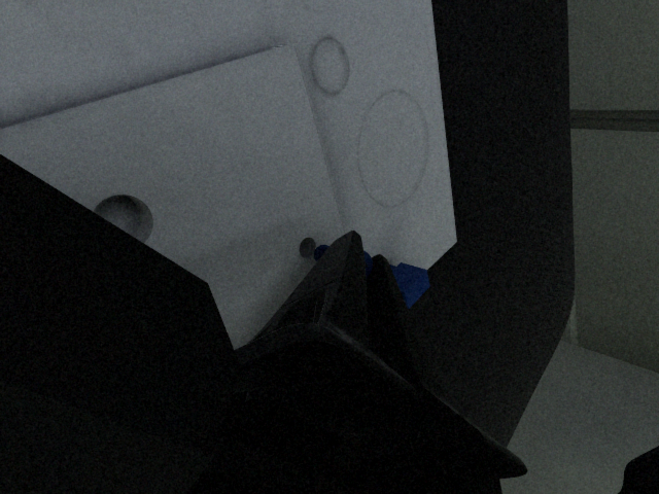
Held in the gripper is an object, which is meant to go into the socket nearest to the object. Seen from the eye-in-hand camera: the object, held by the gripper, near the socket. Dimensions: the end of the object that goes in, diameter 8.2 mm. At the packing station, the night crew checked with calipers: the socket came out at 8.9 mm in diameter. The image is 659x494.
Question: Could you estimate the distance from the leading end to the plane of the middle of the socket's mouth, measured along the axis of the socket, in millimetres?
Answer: 4.5 mm
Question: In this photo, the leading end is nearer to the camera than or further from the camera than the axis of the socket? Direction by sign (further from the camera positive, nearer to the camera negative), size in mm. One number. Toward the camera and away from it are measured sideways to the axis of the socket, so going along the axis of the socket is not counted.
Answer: 4.7
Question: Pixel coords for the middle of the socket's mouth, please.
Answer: (307, 247)
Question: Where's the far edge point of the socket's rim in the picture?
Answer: (315, 250)
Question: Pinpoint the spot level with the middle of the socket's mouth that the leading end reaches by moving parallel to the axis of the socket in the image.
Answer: (314, 251)
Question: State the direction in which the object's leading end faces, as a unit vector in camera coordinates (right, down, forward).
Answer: [-0.51, -0.16, 0.84]
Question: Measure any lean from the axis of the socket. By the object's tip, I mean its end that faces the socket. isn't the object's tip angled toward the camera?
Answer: no
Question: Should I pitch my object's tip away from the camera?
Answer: No.
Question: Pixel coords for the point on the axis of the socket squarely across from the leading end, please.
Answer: (314, 249)
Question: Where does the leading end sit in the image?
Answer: (321, 253)
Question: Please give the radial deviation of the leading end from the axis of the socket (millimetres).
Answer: 4.7 mm
